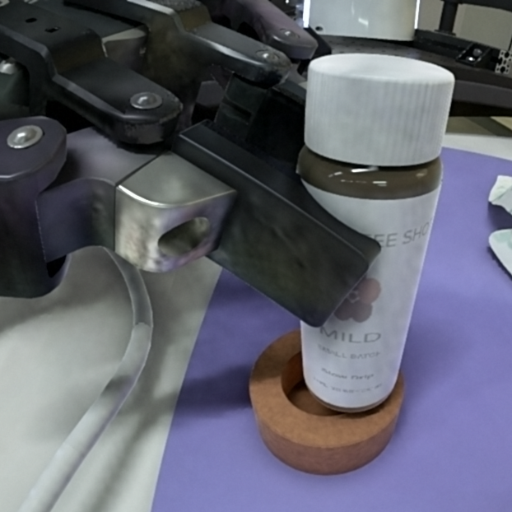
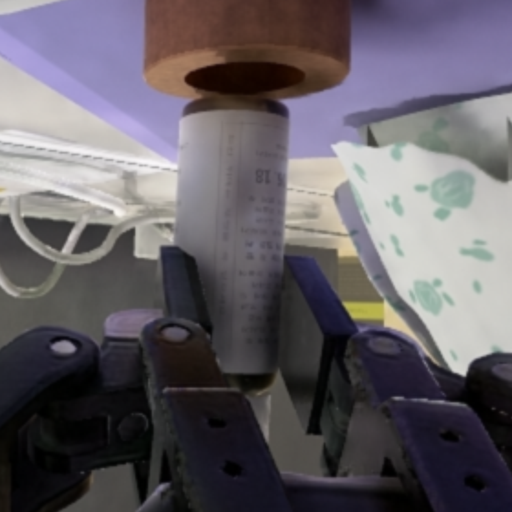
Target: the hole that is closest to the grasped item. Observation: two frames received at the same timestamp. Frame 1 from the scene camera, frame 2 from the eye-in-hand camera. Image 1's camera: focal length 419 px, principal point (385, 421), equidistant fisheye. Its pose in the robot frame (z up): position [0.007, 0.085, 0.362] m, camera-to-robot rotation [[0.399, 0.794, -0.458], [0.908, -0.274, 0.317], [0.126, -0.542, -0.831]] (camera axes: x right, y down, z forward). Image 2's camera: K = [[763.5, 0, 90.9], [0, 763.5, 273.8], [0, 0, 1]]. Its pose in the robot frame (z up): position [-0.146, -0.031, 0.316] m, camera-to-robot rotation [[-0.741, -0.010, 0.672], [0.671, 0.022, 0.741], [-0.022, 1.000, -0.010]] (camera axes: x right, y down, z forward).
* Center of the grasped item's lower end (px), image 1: (350, 377)
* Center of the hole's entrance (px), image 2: (243, 78)
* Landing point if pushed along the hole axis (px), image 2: (235, 86)
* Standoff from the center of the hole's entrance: 4 mm
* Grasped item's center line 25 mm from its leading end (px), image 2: (229, 218)
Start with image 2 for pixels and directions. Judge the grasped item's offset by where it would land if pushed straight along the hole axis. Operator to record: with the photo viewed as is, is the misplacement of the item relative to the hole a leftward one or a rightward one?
Leftward
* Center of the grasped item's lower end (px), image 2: (235, 105)
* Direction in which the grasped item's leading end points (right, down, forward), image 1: [-0.12, 0.52, 0.85]
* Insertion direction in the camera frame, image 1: [-0.13, 0.54, 0.83]
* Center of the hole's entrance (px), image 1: (326, 377)
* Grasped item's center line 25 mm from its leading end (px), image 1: (355, 307)
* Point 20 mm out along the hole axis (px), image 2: (242, 172)
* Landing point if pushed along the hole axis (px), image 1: (349, 386)
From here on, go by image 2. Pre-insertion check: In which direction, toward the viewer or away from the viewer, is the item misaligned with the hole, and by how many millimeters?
Away from the viewer, 6 mm
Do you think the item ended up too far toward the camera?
No
